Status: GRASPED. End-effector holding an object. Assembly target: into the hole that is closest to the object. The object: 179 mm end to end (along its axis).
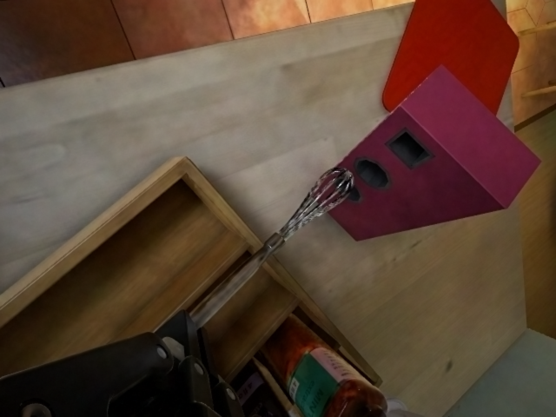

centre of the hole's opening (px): (371, 173)
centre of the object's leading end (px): (348, 172)
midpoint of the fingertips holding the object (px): (178, 332)
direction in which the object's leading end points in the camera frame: [0.71, -0.66, 0.24]
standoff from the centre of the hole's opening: 11.7 mm
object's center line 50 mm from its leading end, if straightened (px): (289, 233)
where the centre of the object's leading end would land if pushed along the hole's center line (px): (361, 159)
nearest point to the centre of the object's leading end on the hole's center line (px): (359, 186)

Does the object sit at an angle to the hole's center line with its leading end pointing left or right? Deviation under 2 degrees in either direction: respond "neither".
neither

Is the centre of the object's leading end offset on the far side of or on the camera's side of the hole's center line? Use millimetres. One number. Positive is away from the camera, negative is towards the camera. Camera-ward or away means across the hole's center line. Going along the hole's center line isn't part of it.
-4.2

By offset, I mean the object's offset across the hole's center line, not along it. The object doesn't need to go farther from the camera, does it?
Yes, it does.

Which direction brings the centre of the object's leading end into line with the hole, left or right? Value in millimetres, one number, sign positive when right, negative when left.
10.3

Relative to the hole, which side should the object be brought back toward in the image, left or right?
Right
